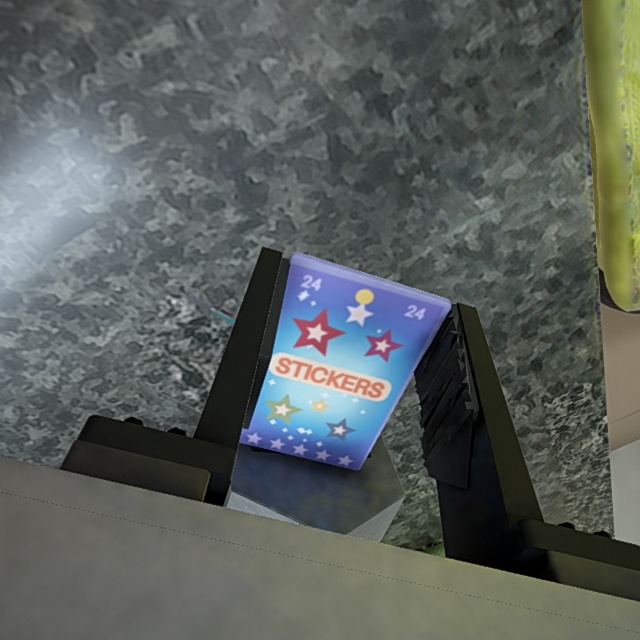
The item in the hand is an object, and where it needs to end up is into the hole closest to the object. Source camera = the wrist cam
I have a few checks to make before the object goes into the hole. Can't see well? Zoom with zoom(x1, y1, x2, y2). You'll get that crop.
zoom(30, 160, 410, 540)
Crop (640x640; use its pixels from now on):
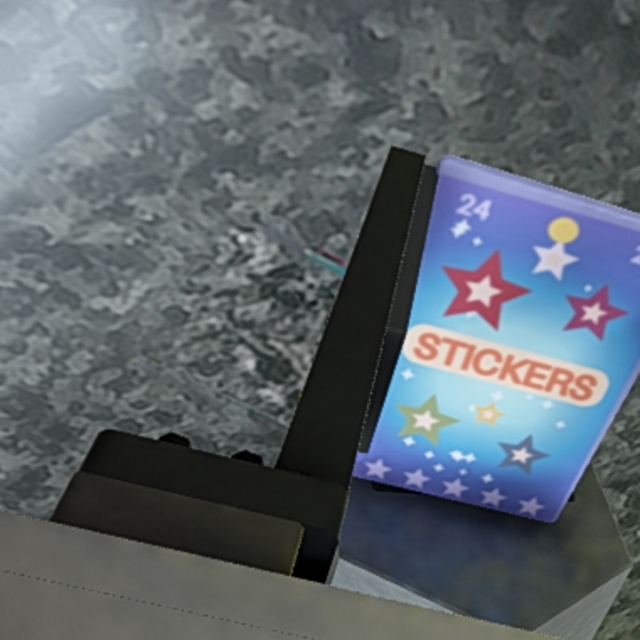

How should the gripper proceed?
Tilt the object's back end 5° to the far side, pivoting on its leading end. Turn it 15° counterclockwise, as seen from its back end. Shift the object 4.8 mm right and 6.9 mm to the far side. Then guide it straight in.

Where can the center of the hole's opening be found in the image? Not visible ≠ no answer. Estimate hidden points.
(477, 491)

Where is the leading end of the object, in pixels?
(452, 497)

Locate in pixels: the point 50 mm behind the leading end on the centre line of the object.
(518, 340)

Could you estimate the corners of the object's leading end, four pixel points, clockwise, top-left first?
(354, 468), (549, 516), (549, 525), (351, 478)

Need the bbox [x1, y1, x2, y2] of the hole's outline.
[371, 480, 575, 501]

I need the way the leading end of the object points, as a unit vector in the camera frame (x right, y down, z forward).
[-0.28, 0.77, 0.58]

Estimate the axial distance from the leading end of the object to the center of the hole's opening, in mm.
1.6 mm

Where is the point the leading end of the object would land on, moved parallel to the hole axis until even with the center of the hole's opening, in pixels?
(450, 502)

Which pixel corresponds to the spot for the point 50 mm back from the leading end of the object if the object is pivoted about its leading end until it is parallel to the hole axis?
(519, 327)
